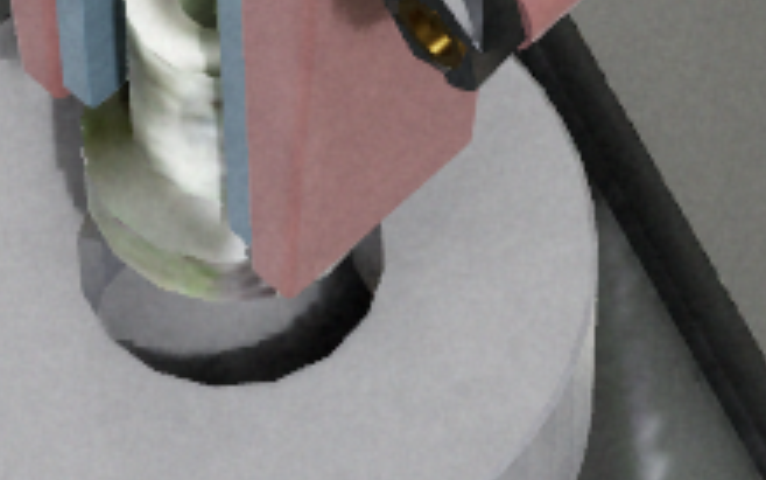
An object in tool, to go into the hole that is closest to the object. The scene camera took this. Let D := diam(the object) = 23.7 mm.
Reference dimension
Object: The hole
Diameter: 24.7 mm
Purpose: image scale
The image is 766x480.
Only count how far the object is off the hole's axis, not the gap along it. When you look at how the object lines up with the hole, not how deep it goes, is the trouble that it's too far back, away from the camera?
Yes
